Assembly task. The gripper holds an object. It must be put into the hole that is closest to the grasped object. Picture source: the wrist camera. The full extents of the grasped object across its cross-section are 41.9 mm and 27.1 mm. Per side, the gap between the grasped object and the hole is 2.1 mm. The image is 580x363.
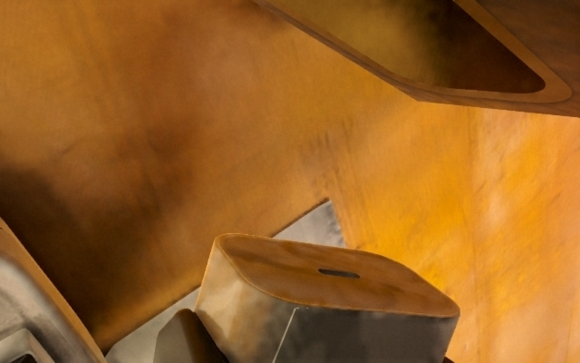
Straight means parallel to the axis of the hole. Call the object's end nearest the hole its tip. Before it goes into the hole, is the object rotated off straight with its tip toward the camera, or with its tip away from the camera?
It's rotated with its tip toward the camera.
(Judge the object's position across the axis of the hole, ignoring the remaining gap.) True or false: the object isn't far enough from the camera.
False
